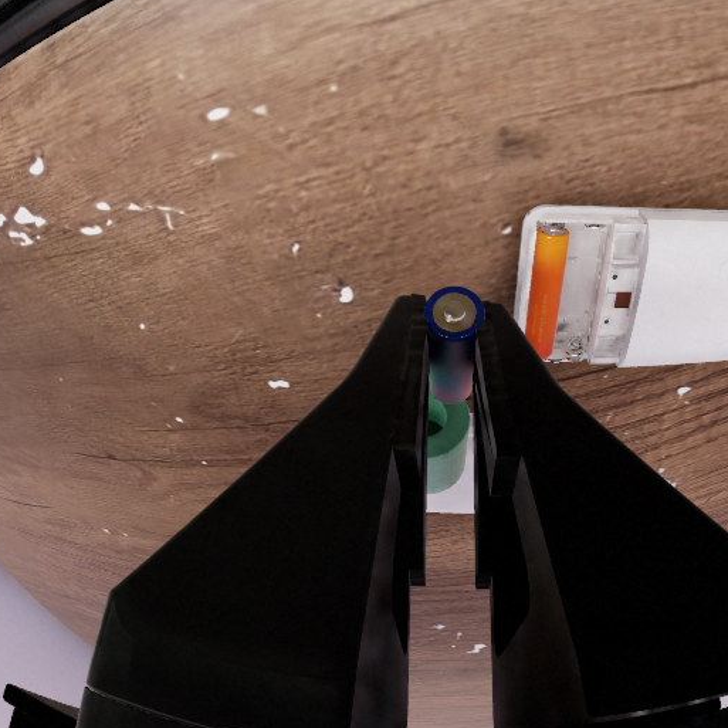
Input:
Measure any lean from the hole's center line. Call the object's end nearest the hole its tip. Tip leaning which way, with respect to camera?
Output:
Away from the camera.

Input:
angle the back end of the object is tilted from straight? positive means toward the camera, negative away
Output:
+10°

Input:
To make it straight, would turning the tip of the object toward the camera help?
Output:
Yes

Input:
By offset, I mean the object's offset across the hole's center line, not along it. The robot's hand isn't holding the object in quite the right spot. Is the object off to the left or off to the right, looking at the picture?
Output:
It's off to the right.

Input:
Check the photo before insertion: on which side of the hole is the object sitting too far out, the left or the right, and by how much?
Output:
The right, 6.9 mm

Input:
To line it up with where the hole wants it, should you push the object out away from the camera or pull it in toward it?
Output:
Pull in

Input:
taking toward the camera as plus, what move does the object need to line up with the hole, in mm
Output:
+3.8 mm
